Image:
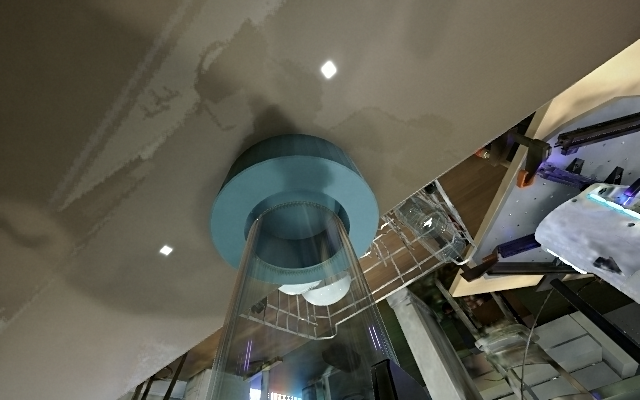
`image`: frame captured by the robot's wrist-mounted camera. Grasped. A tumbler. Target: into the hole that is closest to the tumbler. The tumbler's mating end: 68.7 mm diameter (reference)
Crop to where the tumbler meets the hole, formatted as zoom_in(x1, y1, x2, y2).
zoom_in(70, 20, 450, 400)
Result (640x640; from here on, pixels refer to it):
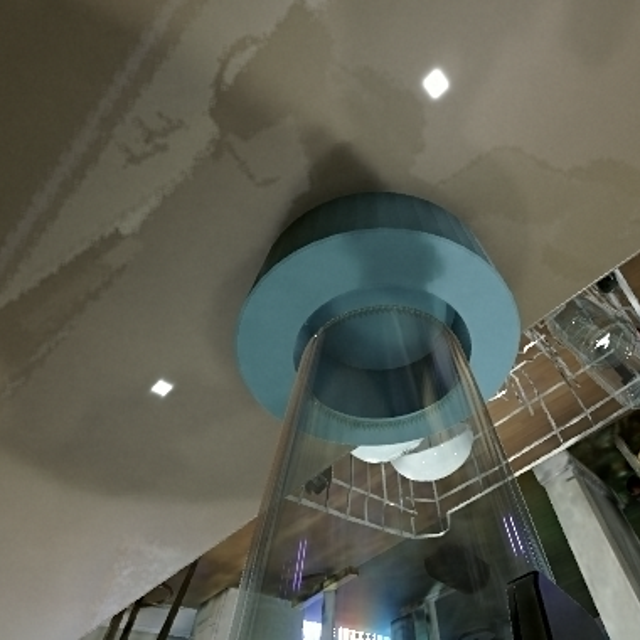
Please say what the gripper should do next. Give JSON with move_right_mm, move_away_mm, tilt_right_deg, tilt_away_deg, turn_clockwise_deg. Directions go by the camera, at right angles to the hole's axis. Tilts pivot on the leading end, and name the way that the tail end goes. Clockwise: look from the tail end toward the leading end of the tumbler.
{"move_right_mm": 0.7, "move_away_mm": -2.9, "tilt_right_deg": 0, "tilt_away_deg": 0, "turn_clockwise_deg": 0}
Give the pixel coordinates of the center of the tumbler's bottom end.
[384, 370]
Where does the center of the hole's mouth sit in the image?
[385, 360]
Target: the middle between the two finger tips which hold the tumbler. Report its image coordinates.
[411, 630]
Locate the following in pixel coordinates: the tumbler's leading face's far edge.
[388, 423]
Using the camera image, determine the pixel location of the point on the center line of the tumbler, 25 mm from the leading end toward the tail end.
[387, 420]
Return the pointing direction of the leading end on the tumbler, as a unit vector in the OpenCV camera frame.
[-0.13, -0.55, 0.83]
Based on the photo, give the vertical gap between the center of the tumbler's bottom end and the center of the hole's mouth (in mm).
2.9
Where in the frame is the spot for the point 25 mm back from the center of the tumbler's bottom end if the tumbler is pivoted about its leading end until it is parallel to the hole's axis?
[387, 420]
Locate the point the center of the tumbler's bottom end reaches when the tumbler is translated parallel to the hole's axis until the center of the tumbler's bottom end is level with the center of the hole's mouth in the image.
[383, 365]
